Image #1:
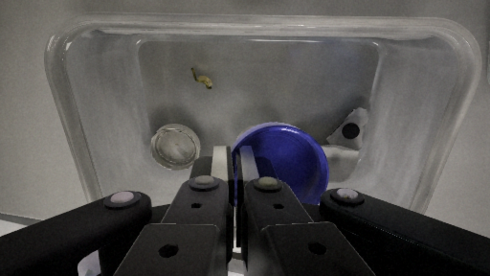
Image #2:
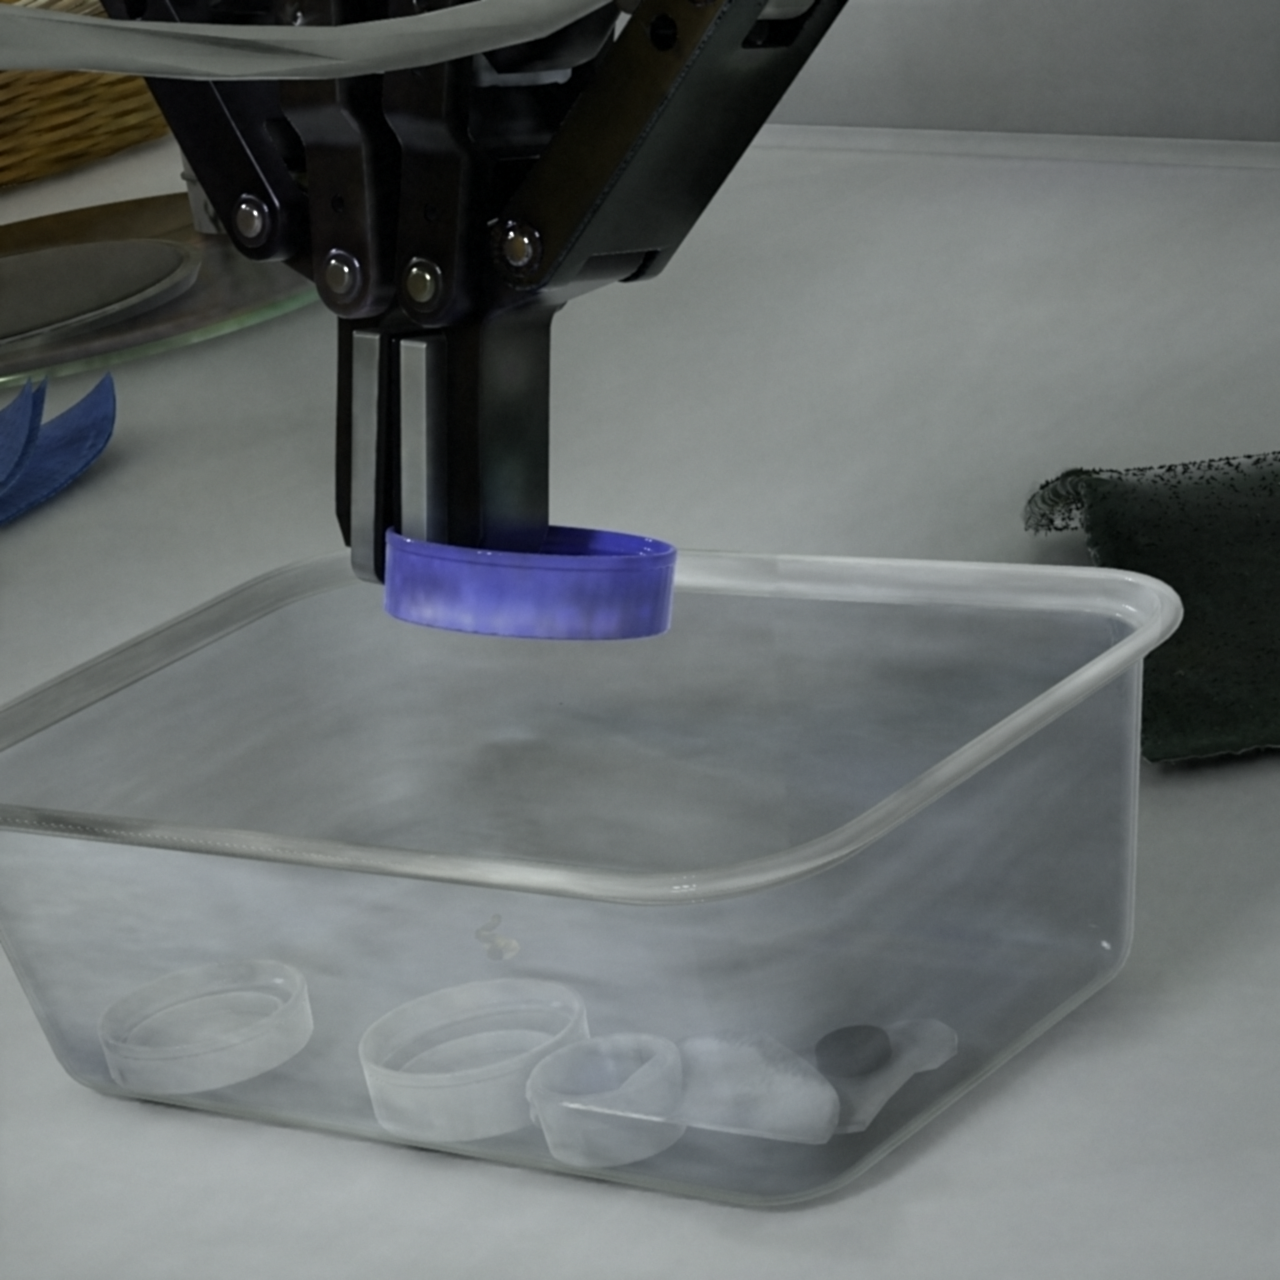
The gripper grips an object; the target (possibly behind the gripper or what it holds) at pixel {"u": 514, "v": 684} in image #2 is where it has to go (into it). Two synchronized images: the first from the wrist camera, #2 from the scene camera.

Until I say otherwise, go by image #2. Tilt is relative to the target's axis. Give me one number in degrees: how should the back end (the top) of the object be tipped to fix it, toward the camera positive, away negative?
+9°

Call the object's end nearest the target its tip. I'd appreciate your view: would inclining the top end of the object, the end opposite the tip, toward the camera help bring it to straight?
Yes

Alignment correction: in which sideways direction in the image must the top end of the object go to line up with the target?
Left

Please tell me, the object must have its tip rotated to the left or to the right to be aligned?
To the right.

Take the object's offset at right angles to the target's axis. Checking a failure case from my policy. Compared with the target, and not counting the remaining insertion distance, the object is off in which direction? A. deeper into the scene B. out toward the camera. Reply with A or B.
B

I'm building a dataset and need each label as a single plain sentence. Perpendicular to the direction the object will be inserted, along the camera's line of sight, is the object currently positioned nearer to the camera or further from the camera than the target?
It is positioned nearer to the camera.

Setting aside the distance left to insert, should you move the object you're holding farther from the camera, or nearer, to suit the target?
Farther

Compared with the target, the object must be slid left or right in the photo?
Left
